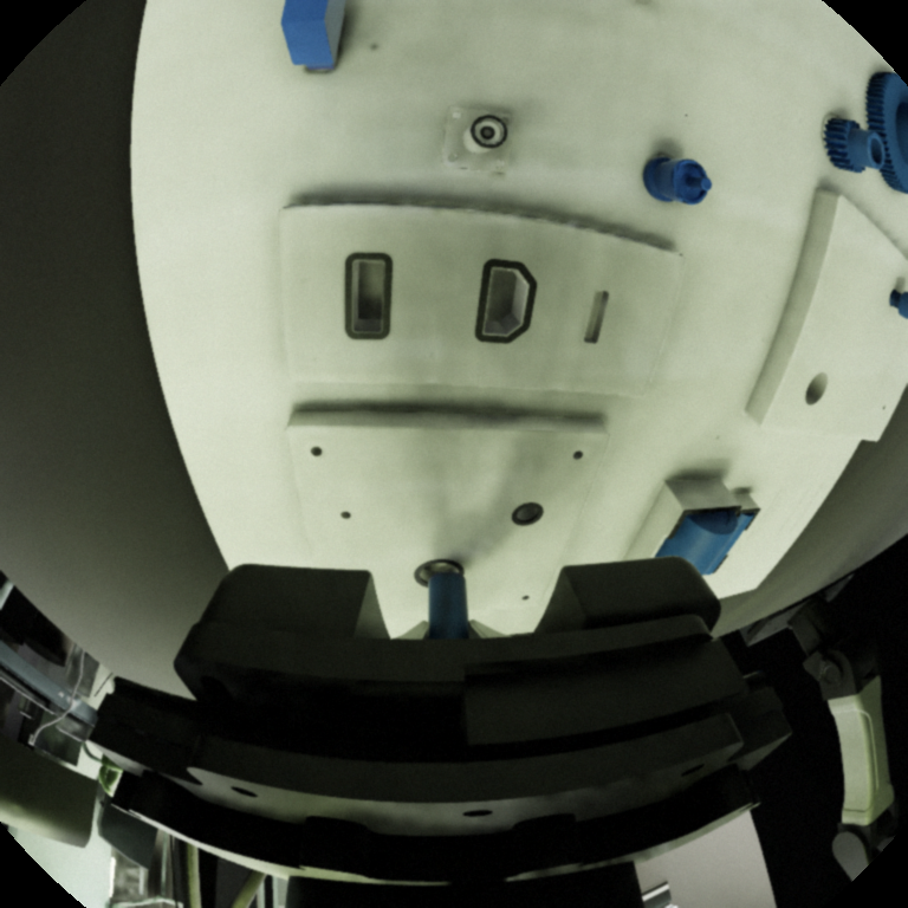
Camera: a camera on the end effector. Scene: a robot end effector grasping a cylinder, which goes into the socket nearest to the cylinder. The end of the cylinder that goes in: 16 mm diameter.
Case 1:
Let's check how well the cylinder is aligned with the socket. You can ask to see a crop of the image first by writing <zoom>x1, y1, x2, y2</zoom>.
<zoom>370, 520, 520, 670</zoom>
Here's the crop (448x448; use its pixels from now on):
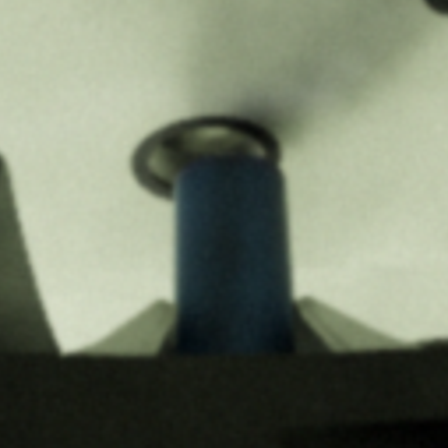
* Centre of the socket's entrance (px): (206, 162)
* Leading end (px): (230, 182)
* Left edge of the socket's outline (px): (148, 168)
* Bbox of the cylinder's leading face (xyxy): [174, 150, 286, 213]
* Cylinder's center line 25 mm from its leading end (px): (234, 336)
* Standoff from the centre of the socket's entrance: 6.5 mm
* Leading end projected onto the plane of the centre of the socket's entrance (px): (226, 147)
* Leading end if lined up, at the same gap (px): (210, 198)
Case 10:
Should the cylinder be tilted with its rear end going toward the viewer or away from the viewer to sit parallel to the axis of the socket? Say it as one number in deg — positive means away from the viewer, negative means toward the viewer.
0
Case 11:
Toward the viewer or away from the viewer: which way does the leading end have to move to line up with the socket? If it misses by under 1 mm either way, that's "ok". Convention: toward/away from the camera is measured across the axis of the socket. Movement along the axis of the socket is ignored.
Away
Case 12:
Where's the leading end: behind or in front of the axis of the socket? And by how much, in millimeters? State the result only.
In front, 3.4 mm
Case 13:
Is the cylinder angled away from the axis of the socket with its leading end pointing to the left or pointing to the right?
Right
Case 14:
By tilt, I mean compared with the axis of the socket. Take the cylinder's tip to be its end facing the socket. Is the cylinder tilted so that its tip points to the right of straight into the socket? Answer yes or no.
yes
